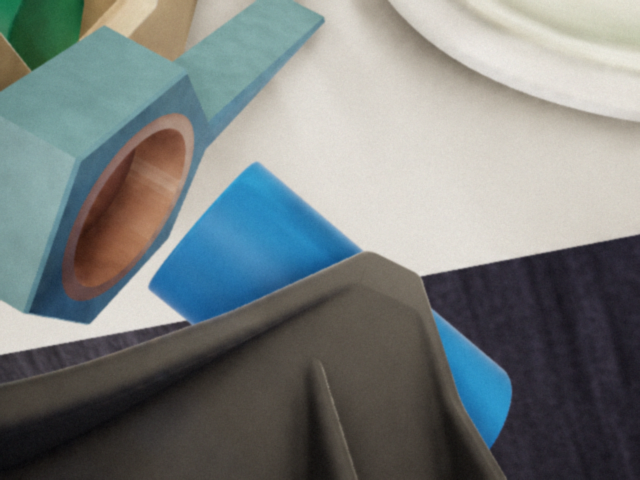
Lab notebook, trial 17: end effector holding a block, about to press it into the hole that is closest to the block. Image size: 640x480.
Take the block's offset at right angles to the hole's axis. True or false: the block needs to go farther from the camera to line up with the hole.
False
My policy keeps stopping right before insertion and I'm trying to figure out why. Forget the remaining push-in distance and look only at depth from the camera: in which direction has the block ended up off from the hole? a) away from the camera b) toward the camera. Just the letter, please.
a
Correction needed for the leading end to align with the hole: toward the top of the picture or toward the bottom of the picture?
down
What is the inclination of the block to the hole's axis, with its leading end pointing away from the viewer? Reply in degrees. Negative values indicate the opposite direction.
-12
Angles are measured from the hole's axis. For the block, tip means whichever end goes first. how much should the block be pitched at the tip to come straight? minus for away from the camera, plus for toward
-12°
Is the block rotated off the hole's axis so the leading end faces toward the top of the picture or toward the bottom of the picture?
up
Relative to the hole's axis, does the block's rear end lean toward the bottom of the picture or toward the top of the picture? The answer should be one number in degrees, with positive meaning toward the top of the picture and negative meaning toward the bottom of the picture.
-10
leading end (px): (202, 223)
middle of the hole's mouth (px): (134, 208)
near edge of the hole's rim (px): (100, 191)
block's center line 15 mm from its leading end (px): (267, 277)
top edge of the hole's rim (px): (180, 132)
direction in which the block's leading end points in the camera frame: [-0.76, -0.64, -0.09]
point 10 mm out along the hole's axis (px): (183, 236)
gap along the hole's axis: 1.11 cm
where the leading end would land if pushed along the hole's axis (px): (149, 193)
